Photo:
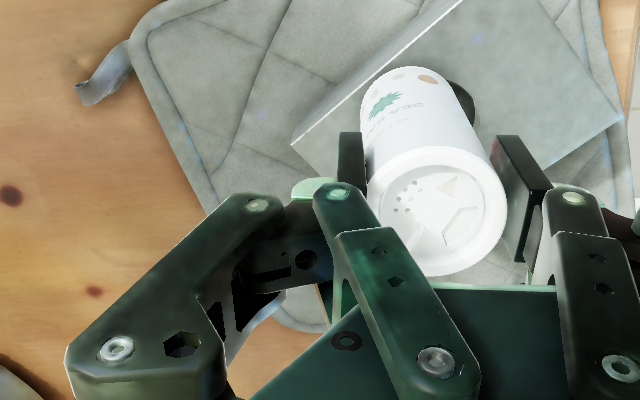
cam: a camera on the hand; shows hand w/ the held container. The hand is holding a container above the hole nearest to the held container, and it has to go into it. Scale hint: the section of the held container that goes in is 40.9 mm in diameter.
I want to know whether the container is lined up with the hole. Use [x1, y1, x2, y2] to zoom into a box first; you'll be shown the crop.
[300, 0, 580, 280]
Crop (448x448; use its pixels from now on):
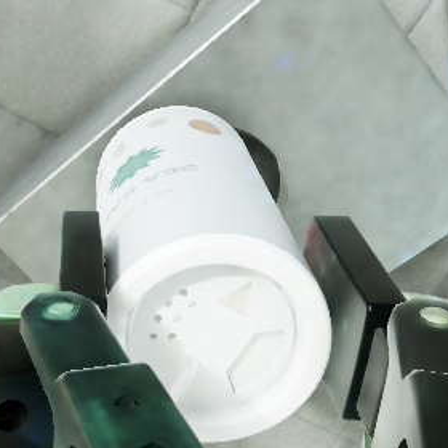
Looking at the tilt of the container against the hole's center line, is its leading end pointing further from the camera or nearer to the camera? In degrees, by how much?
Further, 1 degree
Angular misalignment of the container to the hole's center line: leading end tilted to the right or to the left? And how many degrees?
Left, 1 degree
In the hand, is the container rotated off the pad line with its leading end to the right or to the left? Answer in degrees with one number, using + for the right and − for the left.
+1
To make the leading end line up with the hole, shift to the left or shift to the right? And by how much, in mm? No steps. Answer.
Right, 7 mm
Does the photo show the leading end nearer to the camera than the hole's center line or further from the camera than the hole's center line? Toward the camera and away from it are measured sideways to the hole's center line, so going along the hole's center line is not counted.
Nearer
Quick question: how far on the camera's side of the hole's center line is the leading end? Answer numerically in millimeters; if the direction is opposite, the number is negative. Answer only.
+10
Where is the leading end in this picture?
[173, 181]
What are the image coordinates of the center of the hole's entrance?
[203, 205]
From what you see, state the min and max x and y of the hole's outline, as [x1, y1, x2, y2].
[120, 123, 287, 279]
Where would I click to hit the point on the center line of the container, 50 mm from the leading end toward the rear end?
[191, 258]
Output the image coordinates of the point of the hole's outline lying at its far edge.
[218, 277]
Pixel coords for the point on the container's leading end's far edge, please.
[188, 250]
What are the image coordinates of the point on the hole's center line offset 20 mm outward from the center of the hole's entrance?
[210, 234]
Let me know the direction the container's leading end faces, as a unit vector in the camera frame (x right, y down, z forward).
[0.07, -0.47, 0.88]
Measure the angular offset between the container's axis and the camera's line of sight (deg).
20 degrees
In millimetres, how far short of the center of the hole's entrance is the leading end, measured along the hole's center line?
3 mm
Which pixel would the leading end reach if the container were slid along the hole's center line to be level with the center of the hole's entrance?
[172, 177]
